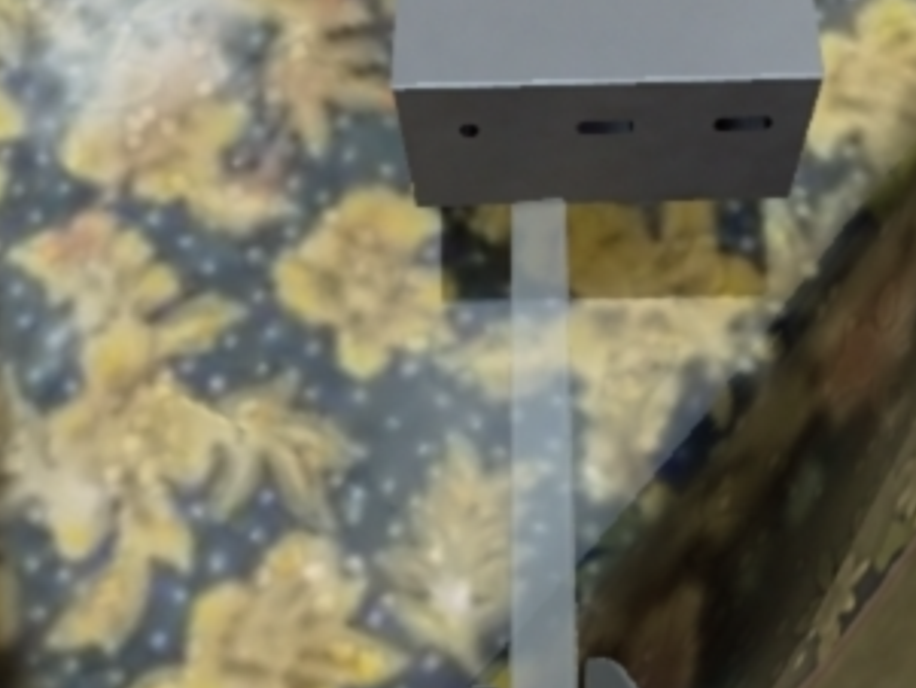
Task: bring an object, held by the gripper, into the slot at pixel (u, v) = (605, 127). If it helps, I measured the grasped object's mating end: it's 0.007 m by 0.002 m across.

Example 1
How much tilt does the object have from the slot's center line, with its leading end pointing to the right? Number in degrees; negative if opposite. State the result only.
-0.1

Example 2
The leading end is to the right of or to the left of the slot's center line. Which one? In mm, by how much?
left, 9.0 mm

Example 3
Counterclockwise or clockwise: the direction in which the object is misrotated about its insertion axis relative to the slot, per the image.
counterclockwise

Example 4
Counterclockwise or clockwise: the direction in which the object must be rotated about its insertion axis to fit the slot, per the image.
clockwise

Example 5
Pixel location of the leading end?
(538, 202)

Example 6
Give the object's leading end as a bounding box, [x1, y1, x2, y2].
[511, 195, 565, 209]

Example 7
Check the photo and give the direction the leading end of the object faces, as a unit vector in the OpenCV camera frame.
[-0.01, -0.89, 0.45]

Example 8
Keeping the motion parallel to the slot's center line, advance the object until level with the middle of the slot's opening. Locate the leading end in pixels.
(537, 128)

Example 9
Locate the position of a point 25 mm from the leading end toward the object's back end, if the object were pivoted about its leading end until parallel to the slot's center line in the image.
(540, 378)
